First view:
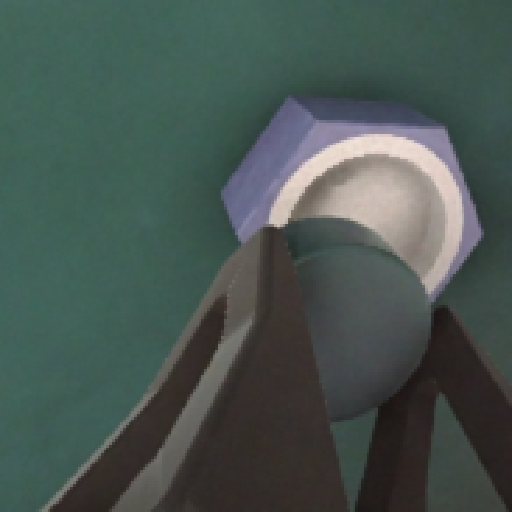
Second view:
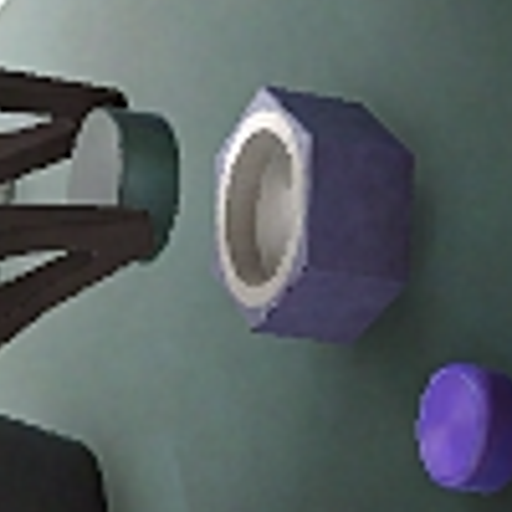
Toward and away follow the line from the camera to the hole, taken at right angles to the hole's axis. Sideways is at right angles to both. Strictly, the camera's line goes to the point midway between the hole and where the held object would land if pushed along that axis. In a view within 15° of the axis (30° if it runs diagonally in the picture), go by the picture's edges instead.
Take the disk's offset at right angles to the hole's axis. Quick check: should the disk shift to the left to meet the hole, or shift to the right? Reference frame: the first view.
It should shift to the right.
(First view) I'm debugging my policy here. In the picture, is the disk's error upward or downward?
Downward
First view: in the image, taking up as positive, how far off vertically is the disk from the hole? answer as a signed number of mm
-4.6 mm
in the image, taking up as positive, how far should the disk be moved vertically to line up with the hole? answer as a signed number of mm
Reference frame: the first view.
+4.6 mm
